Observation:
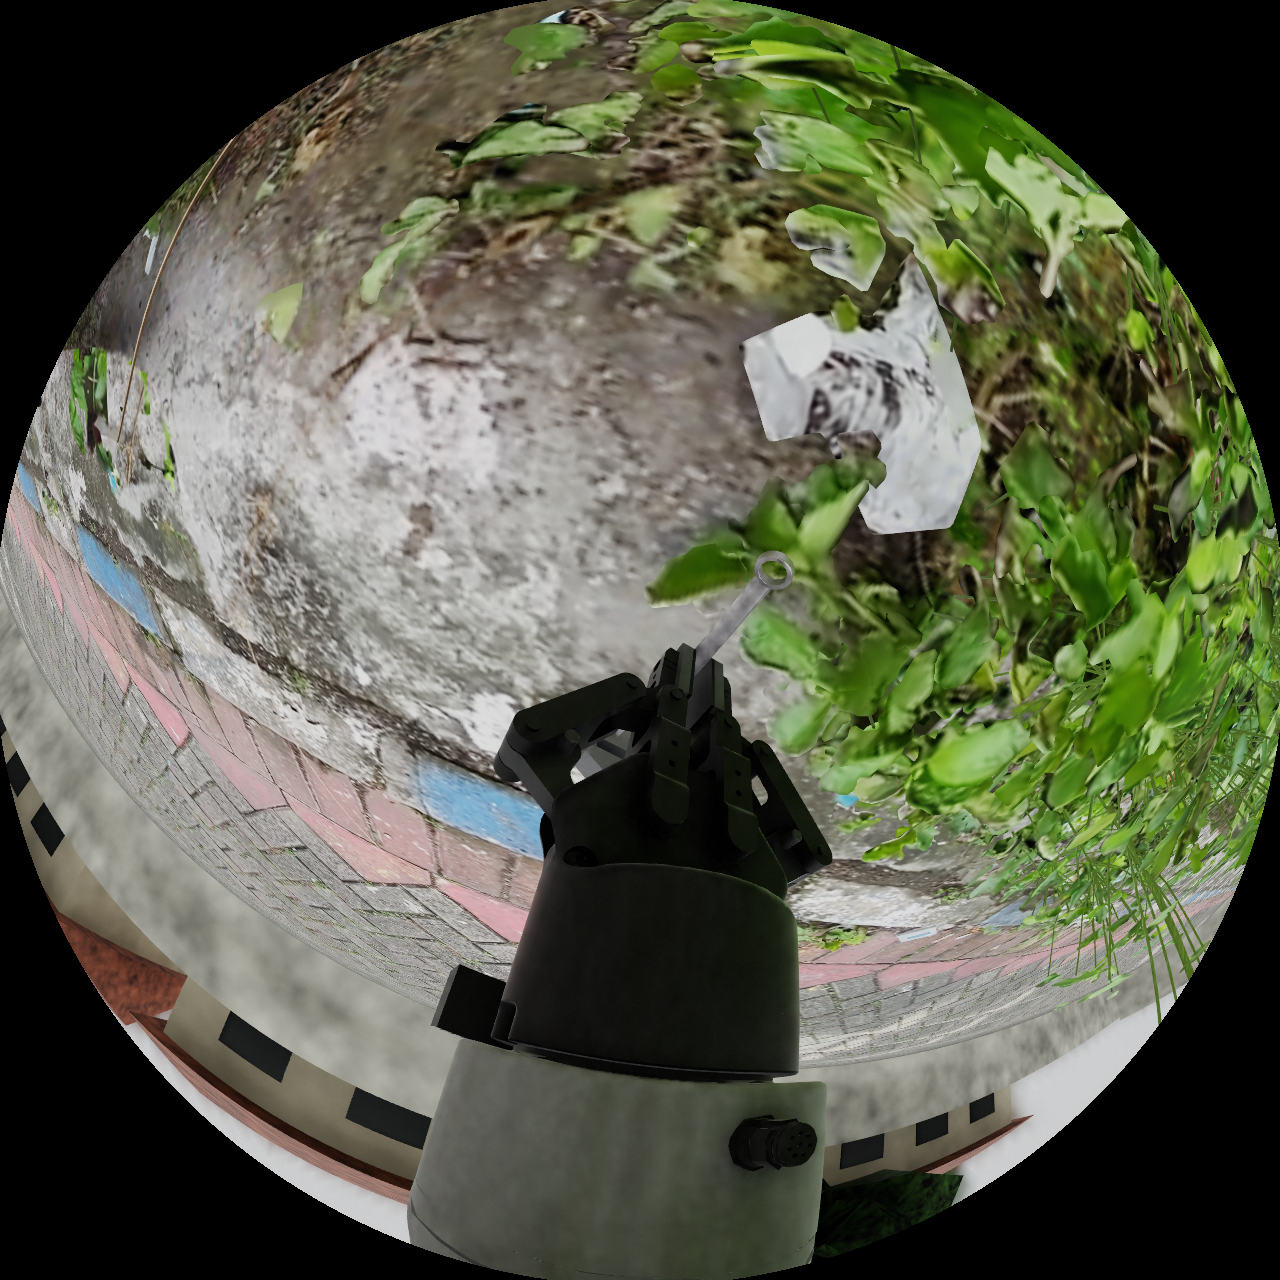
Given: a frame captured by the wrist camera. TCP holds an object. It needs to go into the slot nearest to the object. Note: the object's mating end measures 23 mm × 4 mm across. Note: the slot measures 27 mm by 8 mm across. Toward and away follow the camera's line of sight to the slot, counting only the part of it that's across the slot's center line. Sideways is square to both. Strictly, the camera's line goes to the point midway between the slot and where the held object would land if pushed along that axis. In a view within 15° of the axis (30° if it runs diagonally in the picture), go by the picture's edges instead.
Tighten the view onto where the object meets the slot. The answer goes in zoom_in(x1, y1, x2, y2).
zoom_in(570, 700, 670, 800)
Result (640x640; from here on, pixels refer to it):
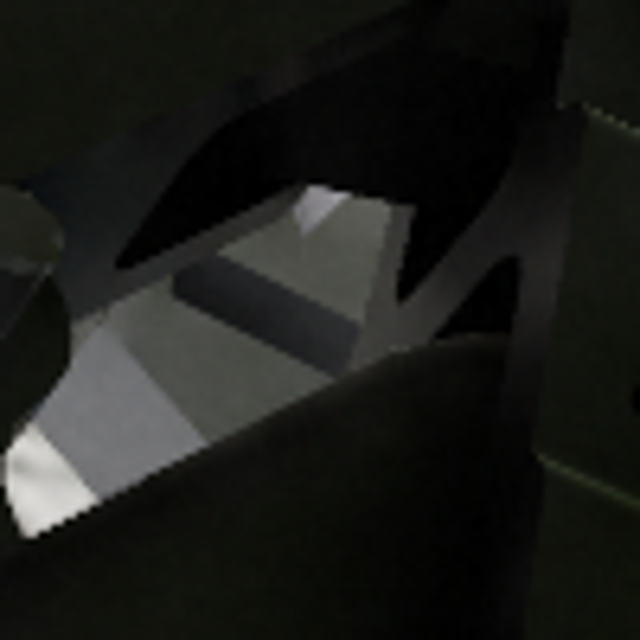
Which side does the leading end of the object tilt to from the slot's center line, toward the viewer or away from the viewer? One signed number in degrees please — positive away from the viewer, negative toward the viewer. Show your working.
Leading end at [360, 257]
10 mm back along its center line: [407, 205]
If it were straight, that would be at [412, 200]
The difference has a component of 6.9 px toward the viewer
At about 7.48 px/mm, that's 6.9 / 7.48 = 0.9 mm
Its back end leans asin(0.9 / 10) = 5° that way, so its leading end points away from the viewer
=> 5
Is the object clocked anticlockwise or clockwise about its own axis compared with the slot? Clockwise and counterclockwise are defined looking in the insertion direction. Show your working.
Across its leading end, its midline runs from [295, 213] to [425, 300]
Matched to the slot, that would run from [291, 224] to [429, 290]
So it's rolled about 11° clockwise
=> clockwise
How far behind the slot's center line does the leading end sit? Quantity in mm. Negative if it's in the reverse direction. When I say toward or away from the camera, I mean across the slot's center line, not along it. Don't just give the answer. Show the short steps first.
Leading end at [360, 257], slot at [297, 326]
Gap along the axis ≈ 15.1 mm
Pushed straight in, it lands at [286, 338]
Its miss has a component of 16.7 px toward the viewer
Scale that way ≈ 7.42 px/mm
Offset = 16.7 / 7.42 = 2.3 mm
=> -2.3
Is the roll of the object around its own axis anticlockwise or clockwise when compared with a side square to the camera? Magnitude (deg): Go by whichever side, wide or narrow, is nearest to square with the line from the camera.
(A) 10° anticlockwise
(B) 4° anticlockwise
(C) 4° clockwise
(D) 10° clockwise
A
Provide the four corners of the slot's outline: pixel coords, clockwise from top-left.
[185, 236], [422, 354], [409, 415], [167, 295]
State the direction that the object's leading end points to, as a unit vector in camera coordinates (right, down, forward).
[-0.45, 0.64, 0.63]
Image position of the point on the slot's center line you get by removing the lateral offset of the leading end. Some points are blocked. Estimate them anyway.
[371, 245]
